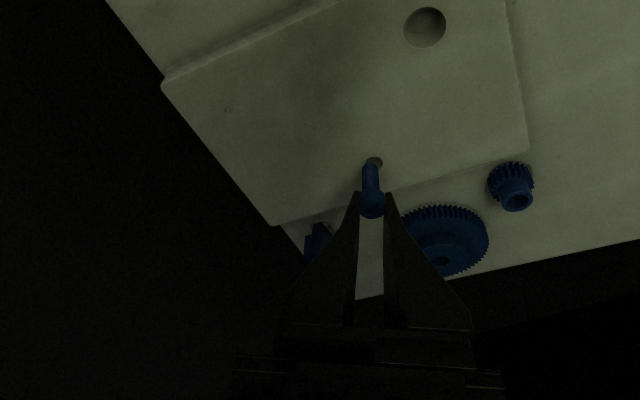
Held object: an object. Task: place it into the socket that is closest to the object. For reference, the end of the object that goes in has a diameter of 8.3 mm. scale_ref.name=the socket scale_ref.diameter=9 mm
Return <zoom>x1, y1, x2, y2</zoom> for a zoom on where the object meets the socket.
<zoom>320, 110, 420, 210</zoom>
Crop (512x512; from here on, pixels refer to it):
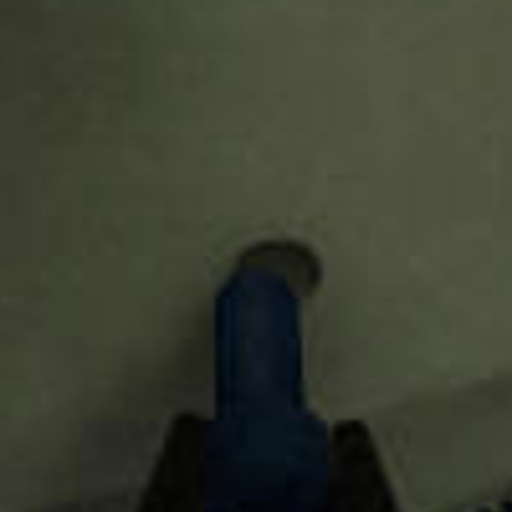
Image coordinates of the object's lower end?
(256, 303)
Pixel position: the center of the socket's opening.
(276, 275)
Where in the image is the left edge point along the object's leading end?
(213, 305)
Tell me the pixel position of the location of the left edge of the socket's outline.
(232, 278)
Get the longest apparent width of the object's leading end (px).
85
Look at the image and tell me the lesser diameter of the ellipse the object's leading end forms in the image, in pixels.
63
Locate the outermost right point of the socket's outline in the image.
(321, 272)
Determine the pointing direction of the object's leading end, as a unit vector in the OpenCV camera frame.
[0.05, -0.71, 0.71]
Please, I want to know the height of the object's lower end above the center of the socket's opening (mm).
10
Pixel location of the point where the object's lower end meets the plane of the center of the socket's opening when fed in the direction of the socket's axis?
(252, 237)
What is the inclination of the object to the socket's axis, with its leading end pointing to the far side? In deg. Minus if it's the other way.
-1
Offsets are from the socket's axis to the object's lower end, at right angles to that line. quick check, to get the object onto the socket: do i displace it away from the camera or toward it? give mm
away from the camera, 5 mm
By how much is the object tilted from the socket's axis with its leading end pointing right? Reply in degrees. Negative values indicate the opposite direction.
0
